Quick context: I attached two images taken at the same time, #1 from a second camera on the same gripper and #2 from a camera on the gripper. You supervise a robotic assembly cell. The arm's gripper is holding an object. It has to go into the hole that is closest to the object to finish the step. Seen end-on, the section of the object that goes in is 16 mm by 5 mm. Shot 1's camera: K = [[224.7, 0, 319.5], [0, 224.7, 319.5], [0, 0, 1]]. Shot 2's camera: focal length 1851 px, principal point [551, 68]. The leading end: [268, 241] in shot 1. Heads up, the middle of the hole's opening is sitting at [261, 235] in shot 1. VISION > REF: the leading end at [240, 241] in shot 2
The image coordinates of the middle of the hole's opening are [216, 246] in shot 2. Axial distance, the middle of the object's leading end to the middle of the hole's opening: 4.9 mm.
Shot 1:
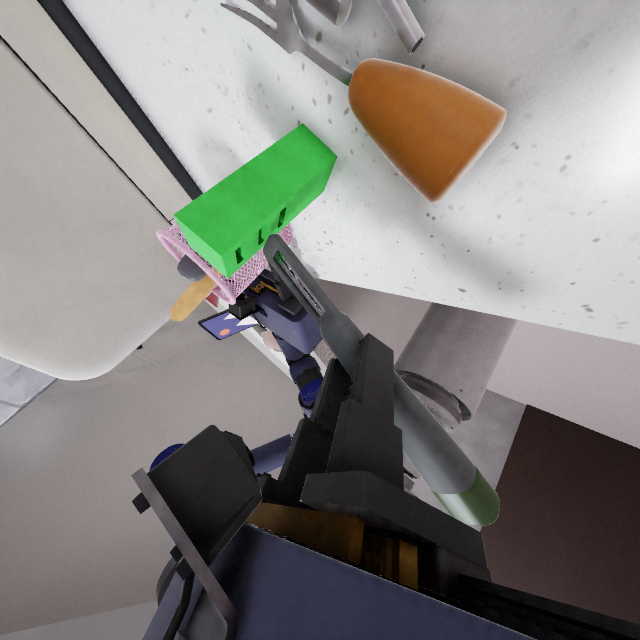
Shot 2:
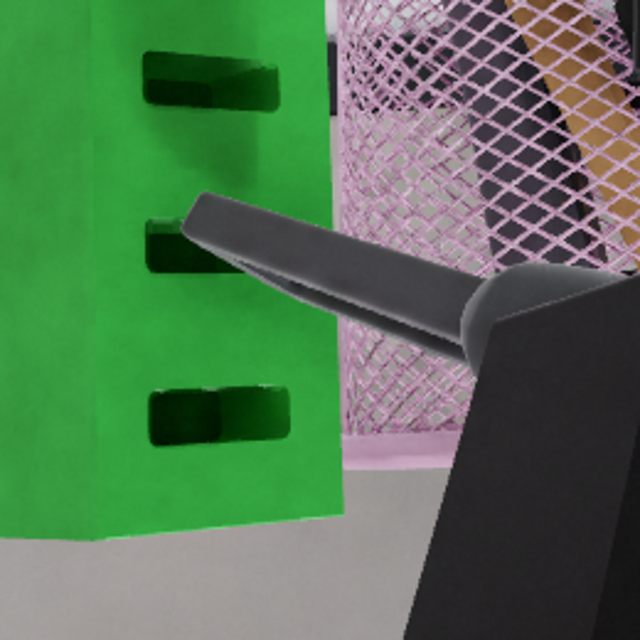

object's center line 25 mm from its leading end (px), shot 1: [294, 274]
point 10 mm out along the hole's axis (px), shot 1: [275, 247]
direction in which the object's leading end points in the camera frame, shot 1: [-0.61, -0.79, 0.12]
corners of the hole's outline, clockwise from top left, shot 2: [144, 217], [283, 220], [285, 273], [145, 273]
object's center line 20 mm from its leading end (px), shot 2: [327, 272]
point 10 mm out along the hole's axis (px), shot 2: [267, 236]
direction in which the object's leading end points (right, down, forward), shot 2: [-0.55, -0.07, 0.83]
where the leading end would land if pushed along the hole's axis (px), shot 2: [215, 246]
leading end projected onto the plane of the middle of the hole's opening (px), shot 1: [261, 235]
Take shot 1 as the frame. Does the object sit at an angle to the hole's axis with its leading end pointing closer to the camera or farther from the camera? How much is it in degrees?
13° farther
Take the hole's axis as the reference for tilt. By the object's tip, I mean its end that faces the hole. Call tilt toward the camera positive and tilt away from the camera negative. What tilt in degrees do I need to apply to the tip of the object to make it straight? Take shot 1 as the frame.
+13°
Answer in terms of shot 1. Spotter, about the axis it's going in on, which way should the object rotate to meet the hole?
Counterclockwise
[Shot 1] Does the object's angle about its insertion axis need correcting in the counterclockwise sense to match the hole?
Yes.
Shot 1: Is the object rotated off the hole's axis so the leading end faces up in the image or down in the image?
up
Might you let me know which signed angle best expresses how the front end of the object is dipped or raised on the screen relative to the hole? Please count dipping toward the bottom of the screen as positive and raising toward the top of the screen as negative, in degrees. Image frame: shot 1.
-10°
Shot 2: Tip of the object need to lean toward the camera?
Yes
